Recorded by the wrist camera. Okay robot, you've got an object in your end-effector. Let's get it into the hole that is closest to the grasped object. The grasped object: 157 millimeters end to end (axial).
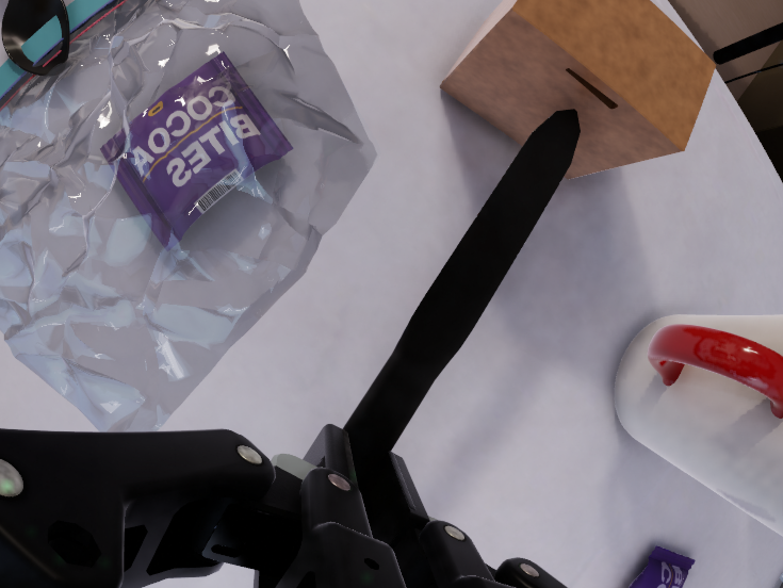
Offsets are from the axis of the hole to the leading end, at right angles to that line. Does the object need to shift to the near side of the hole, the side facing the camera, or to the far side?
near
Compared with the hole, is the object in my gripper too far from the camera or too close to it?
It's too far from the camera.
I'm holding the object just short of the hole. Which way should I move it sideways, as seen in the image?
Right.
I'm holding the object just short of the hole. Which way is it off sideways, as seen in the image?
Left.
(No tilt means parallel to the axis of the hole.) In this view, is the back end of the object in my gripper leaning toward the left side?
Yes
